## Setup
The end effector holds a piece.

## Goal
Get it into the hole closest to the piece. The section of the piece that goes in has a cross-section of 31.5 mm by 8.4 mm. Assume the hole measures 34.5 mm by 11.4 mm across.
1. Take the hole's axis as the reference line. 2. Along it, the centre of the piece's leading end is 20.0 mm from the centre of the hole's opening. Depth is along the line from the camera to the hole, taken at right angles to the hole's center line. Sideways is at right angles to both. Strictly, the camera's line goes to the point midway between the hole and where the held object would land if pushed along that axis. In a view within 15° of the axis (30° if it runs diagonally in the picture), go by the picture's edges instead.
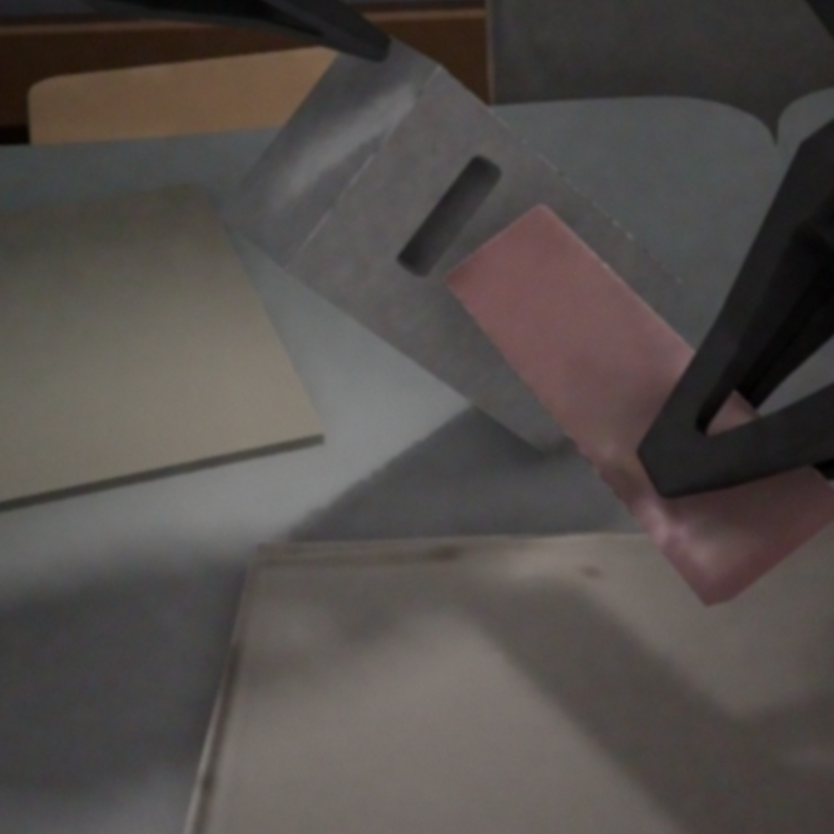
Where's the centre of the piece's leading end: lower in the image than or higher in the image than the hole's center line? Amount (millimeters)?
Higher, 0.6 mm
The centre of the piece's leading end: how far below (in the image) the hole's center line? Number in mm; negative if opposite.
-0.6
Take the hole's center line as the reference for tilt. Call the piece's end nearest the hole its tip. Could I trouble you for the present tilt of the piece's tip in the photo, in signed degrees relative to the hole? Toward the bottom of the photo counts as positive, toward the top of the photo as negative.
-10°
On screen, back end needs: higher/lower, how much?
Higher, 10°
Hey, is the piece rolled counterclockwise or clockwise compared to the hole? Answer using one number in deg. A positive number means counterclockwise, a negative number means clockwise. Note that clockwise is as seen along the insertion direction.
-13
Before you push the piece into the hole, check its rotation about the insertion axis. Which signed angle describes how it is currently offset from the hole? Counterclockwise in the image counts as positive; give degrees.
-13°
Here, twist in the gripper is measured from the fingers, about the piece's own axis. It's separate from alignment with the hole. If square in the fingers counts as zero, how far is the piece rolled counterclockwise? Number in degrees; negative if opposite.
-12
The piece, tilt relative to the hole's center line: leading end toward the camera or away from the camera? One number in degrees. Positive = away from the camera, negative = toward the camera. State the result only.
-6
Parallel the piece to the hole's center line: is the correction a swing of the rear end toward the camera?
Yes
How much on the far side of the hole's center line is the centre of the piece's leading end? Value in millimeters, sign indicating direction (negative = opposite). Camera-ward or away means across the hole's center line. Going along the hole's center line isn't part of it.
-0.7
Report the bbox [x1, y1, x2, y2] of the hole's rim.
[397, 155, 500, 276]
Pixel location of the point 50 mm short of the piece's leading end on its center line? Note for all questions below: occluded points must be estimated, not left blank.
(605, 366)
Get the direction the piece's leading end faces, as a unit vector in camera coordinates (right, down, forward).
[-0.51, -0.57, 0.65]
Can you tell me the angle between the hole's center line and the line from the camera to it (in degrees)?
39°
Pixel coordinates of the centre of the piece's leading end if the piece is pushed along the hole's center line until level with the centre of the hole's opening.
(449, 212)
